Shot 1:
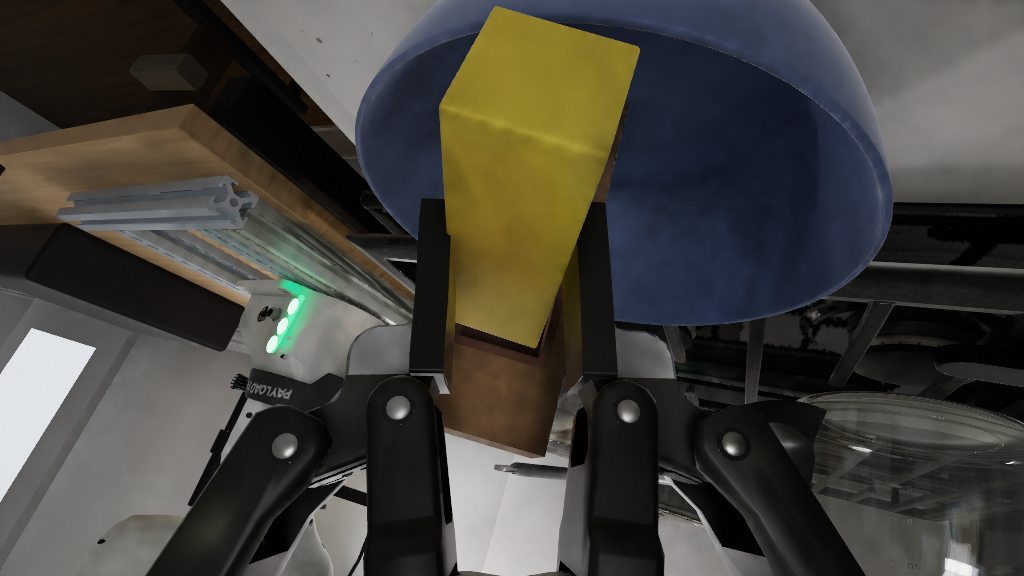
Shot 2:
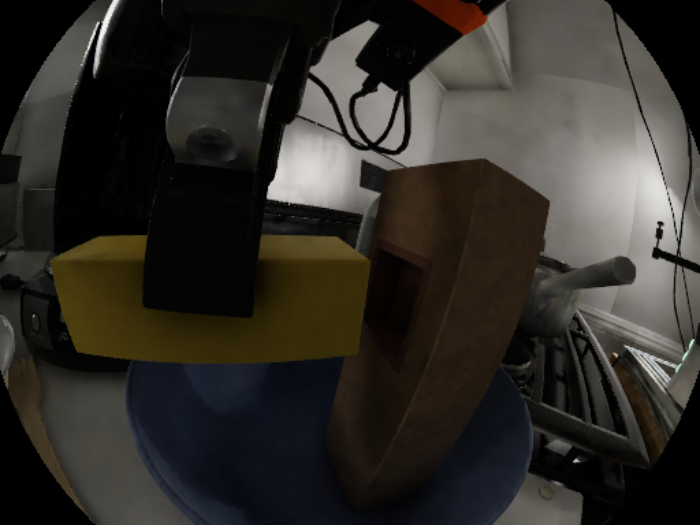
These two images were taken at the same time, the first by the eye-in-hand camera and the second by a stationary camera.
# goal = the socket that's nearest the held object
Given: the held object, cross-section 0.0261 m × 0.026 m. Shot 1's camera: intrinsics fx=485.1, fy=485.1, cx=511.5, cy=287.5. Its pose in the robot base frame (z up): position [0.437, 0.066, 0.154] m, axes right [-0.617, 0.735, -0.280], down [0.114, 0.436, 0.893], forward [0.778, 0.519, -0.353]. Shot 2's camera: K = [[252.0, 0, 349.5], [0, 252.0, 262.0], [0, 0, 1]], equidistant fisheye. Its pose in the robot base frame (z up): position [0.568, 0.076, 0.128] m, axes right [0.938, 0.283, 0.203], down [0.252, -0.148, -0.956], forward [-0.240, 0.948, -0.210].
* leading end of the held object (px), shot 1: [507, 297]
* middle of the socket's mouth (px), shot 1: [510, 307]
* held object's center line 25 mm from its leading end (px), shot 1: [514, 255]
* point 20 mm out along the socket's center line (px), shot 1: [515, 286]
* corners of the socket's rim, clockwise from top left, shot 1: [482, 258], [560, 281], [539, 358], [457, 334]
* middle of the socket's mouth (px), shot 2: [387, 299]
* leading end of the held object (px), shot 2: [347, 290]
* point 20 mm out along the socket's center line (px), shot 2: [326, 294]
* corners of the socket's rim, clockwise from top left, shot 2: [379, 247], [424, 269], [396, 361], [362, 319]
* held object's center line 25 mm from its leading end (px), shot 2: [257, 293]
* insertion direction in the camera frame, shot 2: [0.93, 0.12, 0.35]
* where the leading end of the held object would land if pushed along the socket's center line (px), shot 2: [392, 294]
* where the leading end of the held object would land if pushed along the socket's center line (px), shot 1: [503, 312]
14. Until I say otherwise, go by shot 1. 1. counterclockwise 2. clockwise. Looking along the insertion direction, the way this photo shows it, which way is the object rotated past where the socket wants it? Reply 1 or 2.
2
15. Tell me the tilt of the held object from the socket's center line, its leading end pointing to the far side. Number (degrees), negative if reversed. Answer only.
-6.7
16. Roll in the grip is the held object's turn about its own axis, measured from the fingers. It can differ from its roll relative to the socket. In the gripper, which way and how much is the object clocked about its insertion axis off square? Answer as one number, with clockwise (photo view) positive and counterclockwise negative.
17.9°
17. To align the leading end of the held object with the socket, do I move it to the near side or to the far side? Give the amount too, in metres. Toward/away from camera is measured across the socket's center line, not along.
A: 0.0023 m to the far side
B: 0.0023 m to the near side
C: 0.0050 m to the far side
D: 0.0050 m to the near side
A
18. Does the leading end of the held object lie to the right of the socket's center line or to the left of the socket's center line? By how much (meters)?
0.0017 m left
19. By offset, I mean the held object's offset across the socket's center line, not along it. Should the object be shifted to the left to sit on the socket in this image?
No
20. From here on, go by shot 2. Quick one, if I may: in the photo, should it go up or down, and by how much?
Down, 1.7 mm
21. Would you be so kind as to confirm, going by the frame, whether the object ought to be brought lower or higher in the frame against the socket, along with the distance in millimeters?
Lower, 1.7 mm
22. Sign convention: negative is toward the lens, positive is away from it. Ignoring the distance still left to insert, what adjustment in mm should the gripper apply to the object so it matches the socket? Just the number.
2.3
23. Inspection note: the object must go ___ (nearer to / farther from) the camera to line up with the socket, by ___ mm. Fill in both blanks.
Farther from, 2.3 mm
